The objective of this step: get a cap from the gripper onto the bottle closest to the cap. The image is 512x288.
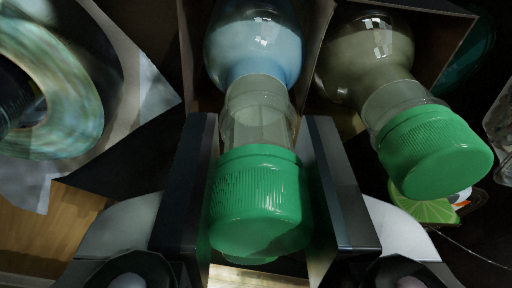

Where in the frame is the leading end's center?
[258, 173]
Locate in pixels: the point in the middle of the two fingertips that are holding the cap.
[258, 140]
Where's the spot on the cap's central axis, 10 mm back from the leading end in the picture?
[259, 207]
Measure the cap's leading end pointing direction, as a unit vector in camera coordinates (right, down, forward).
[-0.01, -0.74, 0.67]
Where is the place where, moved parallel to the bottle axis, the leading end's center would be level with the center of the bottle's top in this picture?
[257, 166]
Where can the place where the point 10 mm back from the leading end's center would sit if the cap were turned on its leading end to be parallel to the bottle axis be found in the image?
[259, 205]
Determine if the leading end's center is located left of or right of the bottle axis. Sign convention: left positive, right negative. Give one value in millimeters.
1
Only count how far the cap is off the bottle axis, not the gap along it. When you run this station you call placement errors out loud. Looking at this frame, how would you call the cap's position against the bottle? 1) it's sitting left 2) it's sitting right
1
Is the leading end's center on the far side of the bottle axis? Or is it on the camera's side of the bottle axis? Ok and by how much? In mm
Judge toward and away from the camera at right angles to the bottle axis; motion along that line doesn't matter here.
0 mm
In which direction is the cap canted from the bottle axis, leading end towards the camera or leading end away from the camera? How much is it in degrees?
4 degrees towards
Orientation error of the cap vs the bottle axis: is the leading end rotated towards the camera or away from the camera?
Towards
